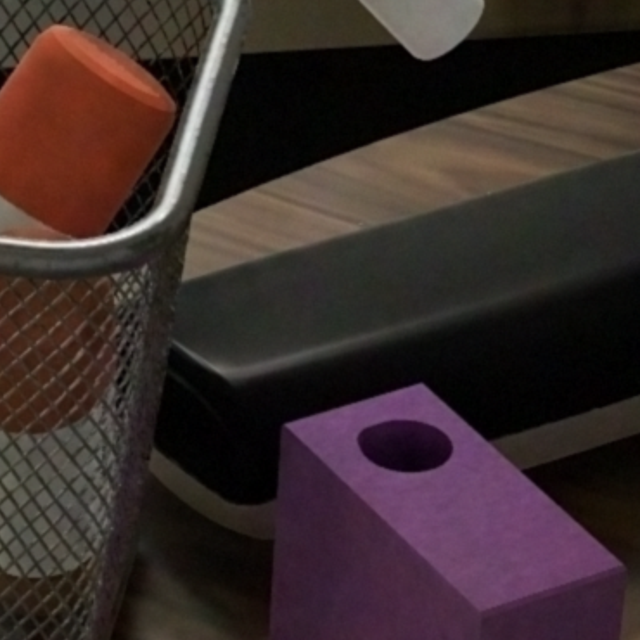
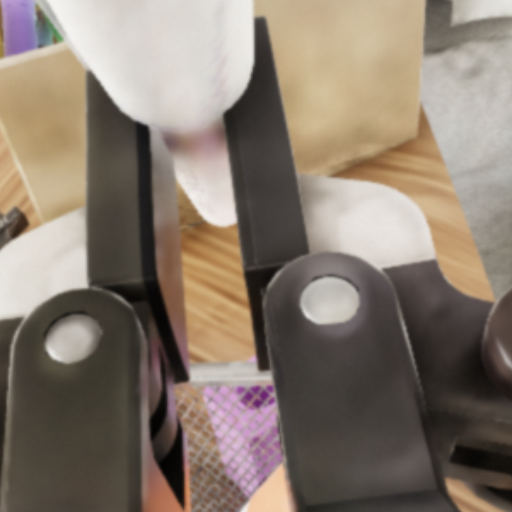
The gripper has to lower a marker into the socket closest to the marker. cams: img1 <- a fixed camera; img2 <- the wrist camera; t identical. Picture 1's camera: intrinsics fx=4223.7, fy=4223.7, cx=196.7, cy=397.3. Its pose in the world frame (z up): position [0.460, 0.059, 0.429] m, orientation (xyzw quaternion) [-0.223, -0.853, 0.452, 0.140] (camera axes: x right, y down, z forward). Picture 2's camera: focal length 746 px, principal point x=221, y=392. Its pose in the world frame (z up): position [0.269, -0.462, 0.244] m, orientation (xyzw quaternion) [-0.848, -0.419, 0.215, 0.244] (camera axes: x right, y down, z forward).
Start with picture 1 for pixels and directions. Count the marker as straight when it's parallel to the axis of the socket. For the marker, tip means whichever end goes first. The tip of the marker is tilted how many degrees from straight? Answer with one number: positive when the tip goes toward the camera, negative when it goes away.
-6.0°
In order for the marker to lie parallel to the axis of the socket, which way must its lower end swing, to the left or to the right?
left
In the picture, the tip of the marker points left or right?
right
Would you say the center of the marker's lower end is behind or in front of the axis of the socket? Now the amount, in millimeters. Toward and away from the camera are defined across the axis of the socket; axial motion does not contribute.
in front, 1 mm
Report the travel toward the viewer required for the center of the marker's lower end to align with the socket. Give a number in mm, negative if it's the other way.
-1
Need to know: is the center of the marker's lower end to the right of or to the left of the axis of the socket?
right
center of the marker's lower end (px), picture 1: x=450, y=28
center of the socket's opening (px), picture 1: x=404, y=445
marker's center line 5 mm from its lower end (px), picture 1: x=429, y=6
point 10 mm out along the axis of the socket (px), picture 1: x=408, y=393
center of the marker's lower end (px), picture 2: x=223, y=198
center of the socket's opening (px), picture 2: x=258, y=390
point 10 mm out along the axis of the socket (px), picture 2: x=254, y=370
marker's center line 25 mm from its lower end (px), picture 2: x=217, y=179
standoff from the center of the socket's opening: 76 mm
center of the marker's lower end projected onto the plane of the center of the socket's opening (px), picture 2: x=260, y=385
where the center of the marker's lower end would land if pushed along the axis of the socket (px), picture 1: x=416, y=448
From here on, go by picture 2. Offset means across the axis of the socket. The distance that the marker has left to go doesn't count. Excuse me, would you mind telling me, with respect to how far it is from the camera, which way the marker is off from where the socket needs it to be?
Too far from the camera
